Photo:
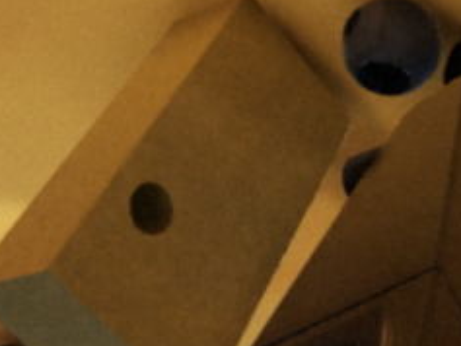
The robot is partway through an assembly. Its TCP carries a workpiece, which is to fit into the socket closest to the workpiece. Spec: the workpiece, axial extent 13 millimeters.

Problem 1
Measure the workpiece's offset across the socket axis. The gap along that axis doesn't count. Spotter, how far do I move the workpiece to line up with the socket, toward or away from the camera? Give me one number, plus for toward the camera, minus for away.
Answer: -3.7 mm

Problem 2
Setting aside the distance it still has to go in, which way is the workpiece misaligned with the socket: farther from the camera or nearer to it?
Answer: Nearer

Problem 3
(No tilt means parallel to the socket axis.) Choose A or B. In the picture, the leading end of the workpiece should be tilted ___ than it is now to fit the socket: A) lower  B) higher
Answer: B

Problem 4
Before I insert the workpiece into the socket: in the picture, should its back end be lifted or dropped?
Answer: Dropped

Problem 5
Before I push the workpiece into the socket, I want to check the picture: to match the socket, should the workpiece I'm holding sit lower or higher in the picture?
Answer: higher

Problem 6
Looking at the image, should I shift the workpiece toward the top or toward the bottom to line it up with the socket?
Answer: Shift it toward the top of the image.

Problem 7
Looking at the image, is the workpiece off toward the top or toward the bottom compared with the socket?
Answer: It's off toward the bottom of the image.
